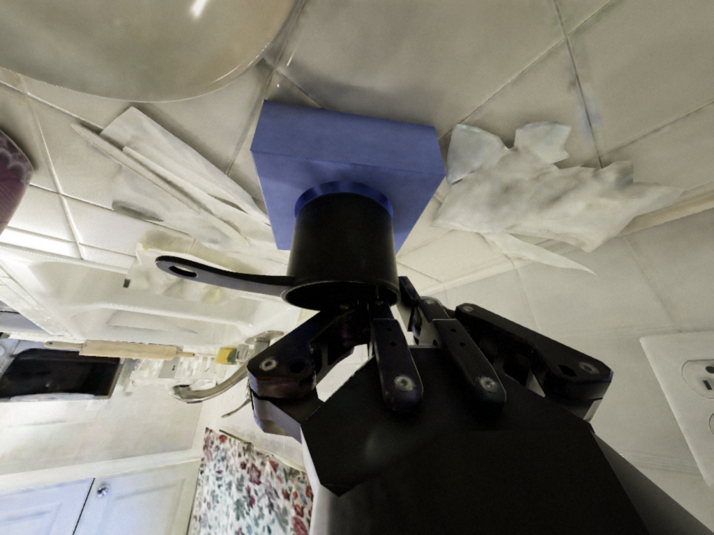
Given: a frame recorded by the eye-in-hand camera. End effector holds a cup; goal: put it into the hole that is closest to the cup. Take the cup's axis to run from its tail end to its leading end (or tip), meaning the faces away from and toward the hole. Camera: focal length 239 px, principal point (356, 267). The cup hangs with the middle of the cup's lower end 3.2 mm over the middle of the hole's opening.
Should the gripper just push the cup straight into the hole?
Not yet. Swing the cup's tail end 3 degrees toward the camera, pivoting on its leading end. Move the cup 0.8 mm away from the camera. Then guide it straight in.
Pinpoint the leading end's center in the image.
(344, 220)
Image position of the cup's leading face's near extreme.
(344, 189)
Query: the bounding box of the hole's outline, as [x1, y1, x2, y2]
[294, 180, 392, 243]
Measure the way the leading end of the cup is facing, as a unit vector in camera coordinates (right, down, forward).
[-0.02, -0.92, 0.40]
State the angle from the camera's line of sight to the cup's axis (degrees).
55
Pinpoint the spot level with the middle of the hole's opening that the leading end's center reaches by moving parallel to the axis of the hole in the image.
(344, 217)
